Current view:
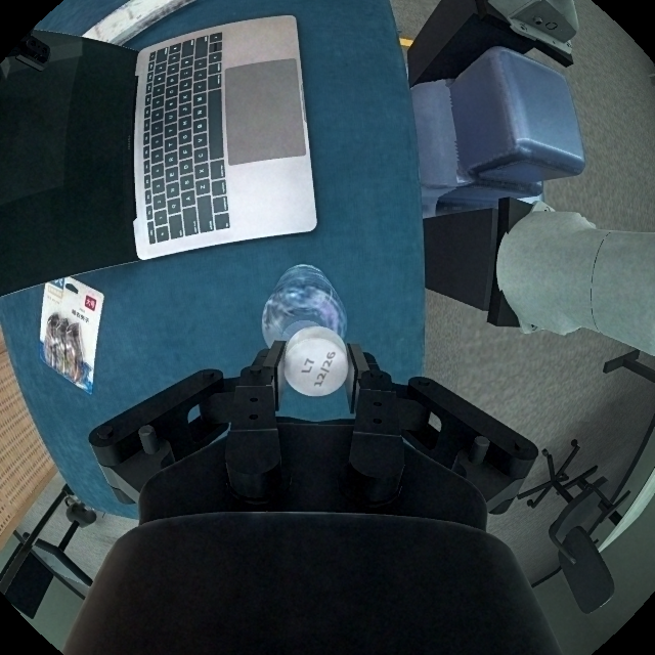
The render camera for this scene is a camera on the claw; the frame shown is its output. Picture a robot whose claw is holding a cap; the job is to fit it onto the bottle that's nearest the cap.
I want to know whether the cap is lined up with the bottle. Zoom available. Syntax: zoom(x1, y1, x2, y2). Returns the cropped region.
zoom(260, 270, 380, 390)
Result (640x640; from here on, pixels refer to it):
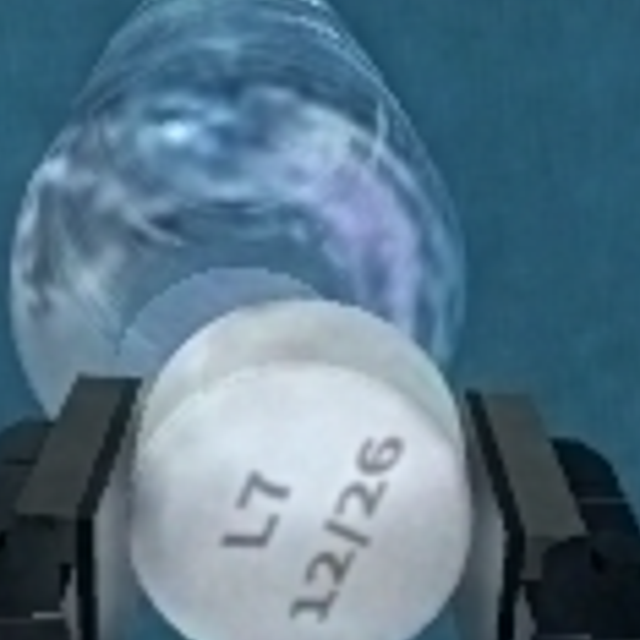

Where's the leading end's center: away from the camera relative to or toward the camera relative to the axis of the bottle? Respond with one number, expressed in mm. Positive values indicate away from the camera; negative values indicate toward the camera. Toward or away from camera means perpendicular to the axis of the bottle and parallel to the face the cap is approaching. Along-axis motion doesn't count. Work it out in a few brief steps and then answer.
Leading end at (300, 450), bottle at (239, 391)
Gap along the axis ≈ 5.0 mm
Pushed straight on, it lands at (297, 433)
Its miss has a component of 47.1 px away from the camera
Scale that way ≈ 9.18 px/mm
Offset = 47.1 / 9.18 = 5.1 mm
So: 5.1

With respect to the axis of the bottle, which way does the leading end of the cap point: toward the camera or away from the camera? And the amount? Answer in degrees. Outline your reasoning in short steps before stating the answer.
Leading end at (300, 450)
10 mm back along its center line: (300, 493)
If it were straight, that would be at (306, 489)
The difference has a component of 3.3 px away from the camera
At about 9.78 px/mm, that's 3.3 / 9.78 = 0.3 mm
Its rear end leans asin(0.3 / 10) = 2° that way, so its leading end points toward the camera
So: toward, 2°

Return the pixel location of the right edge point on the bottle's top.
(368, 378)

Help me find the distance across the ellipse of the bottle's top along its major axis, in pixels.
257 px

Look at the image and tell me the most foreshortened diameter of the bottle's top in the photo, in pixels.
237 px

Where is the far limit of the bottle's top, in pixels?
(253, 509)

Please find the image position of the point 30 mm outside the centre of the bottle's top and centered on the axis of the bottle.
(246, 509)

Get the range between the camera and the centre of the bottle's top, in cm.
15.8 cm

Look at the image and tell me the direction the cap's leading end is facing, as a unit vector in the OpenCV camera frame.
[-0.03, -0.31, 0.95]

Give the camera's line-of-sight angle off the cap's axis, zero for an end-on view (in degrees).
24°
